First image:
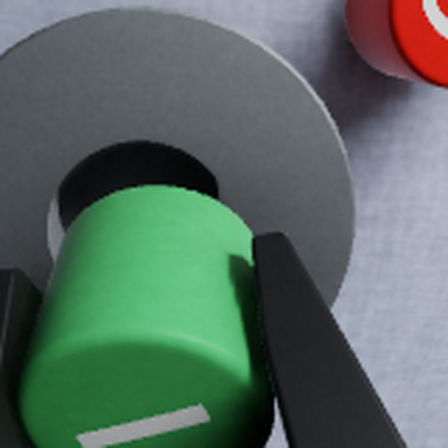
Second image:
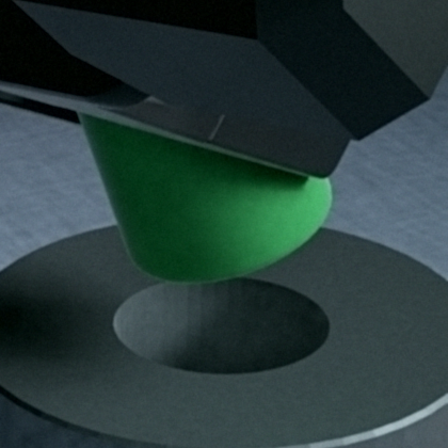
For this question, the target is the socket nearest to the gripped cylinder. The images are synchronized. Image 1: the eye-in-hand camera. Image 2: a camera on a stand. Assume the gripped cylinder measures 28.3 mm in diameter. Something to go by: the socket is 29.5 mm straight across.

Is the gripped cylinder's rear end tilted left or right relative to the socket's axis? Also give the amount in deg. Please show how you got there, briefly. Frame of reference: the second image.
Leading end at (231, 226)
10 mm back along its center line: (209, 164)
If it were straight, that would be at (232, 158)
The difference has a component of 22.6 px left
At about 7.58 px/mm, that's 22.6 / 7.58 = 3.0 mm
Its rear end leans asin(3.0 / 10) = 17° that way, so its leading end points right
So: Left, 17 deg
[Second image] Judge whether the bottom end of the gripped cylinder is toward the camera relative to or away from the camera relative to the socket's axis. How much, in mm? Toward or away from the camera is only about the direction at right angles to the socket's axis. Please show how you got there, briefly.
The second image: leading end at (231, 226), socket at (221, 323)
The first image: leading end at (160, 269), socket at (140, 231)
Let g be the gap along the axis, d the offset away from the second image's camera, and s the offset to the right in the second image
s ≈ 1.0 mm
In the second image it looks 13.0 mm out along the axis: 0.89 g + 0.46 d = 13.0
In the first image it looks 2.5 mm across the axis (right is positive): -0.77 d + 0.64 s = 2.5
Solving: g = 15.9 mm, d = -2.4 mm
So: Toward, 2.4 mm
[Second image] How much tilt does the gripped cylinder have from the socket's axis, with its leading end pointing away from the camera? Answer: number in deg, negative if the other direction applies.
+6
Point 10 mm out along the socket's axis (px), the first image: (141, 251)
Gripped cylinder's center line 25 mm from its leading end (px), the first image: (145, 400)
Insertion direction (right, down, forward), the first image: [-0.02, -0.06, 1.00]
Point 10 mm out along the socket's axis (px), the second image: (223, 258)
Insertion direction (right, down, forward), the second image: [0.03, 0.90, 0.44]
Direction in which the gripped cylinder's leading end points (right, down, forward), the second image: [0.33, 0.82, 0.47]
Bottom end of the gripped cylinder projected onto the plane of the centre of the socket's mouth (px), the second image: (228, 332)
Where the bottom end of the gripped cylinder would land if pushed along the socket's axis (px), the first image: (156, 235)
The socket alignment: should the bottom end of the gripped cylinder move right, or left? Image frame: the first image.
Left
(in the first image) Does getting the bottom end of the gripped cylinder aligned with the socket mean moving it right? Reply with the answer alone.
No
